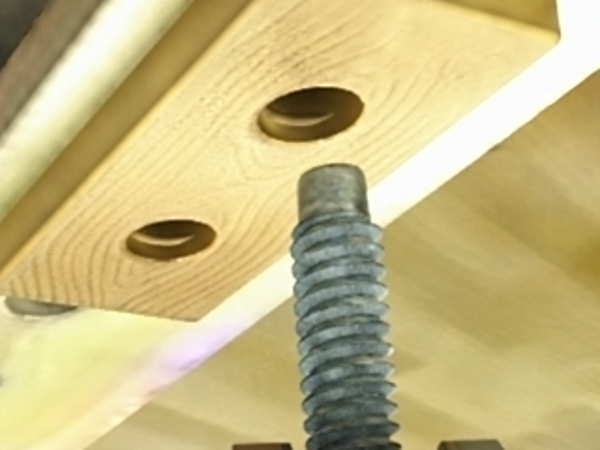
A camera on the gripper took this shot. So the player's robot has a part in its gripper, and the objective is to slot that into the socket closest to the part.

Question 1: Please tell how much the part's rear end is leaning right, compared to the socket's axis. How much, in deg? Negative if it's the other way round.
-1.8

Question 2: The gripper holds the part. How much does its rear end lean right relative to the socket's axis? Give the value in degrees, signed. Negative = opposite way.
-1.8

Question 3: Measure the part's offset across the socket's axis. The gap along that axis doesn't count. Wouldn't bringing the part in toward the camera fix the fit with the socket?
No

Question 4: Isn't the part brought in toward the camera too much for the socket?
Yes

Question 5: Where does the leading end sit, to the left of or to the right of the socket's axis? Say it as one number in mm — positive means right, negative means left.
2

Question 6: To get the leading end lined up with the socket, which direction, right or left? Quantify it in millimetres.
2 mm left

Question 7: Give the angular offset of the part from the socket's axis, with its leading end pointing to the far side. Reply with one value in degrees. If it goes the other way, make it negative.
-3.8

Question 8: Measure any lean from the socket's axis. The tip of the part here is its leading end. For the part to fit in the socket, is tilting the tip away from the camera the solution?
Yes
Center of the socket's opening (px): (310, 117)
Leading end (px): (330, 175)
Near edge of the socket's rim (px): (307, 88)
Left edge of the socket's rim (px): (257, 126)
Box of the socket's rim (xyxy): [257, 87, 364, 144]
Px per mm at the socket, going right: 7.9
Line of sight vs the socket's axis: 60.2 degrees
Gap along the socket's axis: 11 mm
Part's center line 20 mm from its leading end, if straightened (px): (348, 327)
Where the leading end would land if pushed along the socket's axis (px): (320, 91)
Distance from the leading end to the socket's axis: 6 mm
